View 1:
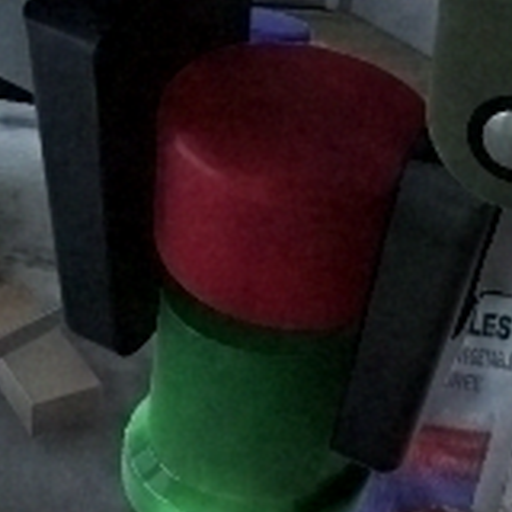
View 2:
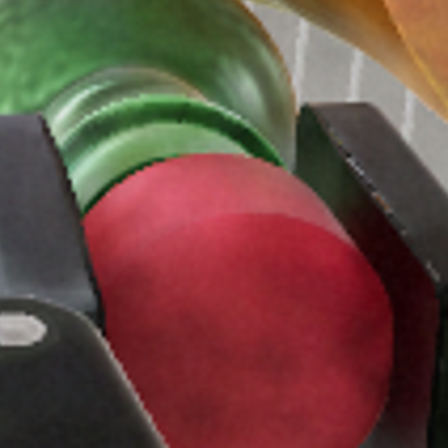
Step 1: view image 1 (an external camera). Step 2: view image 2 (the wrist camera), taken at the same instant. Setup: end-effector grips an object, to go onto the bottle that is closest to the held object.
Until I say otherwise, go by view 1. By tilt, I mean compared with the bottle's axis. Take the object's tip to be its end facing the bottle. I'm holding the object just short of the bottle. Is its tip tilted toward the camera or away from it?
Away from the camera.

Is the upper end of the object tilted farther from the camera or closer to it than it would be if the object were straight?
closer

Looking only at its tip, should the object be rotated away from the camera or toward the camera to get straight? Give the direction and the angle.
Toward the camera, 14°
